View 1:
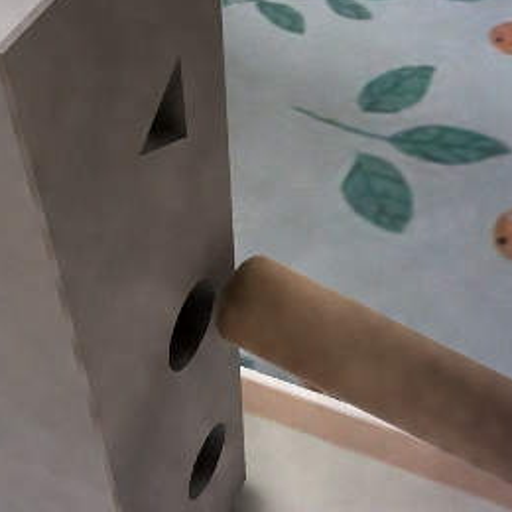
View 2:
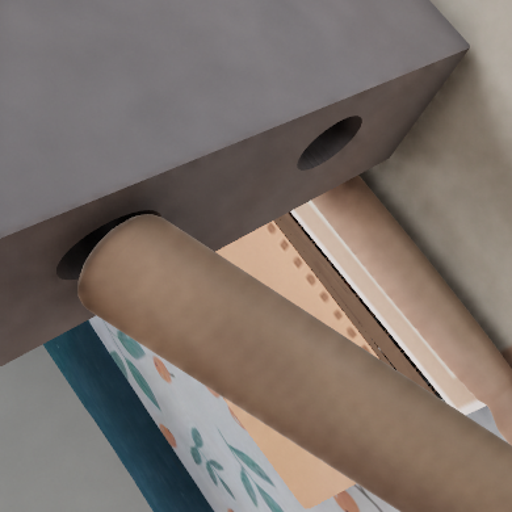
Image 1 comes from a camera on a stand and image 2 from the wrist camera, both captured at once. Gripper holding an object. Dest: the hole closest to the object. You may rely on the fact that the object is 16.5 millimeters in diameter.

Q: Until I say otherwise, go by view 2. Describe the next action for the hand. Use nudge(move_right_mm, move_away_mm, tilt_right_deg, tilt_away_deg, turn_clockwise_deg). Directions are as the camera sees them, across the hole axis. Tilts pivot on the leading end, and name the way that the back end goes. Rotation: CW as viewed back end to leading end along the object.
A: nudge(1.2, 8.1, -19, -2, 0)
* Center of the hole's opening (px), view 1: [192, 324]
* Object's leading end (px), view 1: [223, 287]
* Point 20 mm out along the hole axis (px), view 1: [297, 364]
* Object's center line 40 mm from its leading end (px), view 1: [430, 391]
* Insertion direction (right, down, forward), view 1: [-0.87, -0.30, 0.39]
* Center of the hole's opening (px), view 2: [111, 245]
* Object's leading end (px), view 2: [103, 247]
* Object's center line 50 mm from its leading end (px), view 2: [382, 428]
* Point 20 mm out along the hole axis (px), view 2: [182, 342]
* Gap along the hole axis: 2.7 mm
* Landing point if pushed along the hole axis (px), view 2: [92, 233]
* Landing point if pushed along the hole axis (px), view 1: [209, 282]

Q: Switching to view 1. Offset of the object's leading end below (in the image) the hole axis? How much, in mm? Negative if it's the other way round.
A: -8.1
